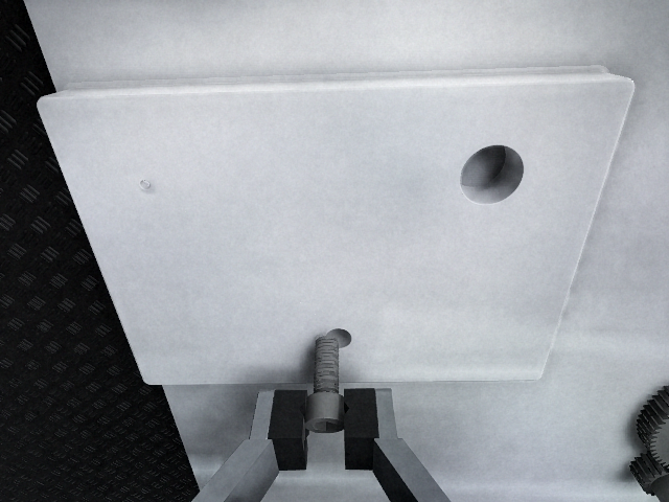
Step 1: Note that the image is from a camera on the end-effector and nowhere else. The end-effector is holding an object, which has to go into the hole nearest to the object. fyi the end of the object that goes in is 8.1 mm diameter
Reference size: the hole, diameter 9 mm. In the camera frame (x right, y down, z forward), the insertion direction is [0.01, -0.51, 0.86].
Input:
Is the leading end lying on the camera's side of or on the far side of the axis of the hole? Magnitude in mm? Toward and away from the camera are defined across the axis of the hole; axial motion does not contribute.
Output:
0 mm

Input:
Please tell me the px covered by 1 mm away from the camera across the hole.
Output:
2.1

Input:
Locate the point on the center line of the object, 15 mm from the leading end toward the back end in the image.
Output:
(326,383)

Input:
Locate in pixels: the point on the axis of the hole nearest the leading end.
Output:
(338,342)

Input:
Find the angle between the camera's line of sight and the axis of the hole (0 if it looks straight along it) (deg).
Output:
43

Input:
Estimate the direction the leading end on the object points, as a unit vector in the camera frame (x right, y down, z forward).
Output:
[0.01, -0.73, 0.68]

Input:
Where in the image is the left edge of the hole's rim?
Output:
(325,338)

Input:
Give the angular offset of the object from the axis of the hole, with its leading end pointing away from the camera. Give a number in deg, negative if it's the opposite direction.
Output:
-17

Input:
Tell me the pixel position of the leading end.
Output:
(327,342)

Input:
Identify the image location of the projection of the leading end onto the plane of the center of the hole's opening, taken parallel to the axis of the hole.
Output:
(327,338)

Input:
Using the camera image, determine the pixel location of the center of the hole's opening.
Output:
(338,338)

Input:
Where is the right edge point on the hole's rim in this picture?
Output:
(351,339)

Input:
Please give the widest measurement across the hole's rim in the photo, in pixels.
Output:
25

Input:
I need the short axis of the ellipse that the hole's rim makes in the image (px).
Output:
19
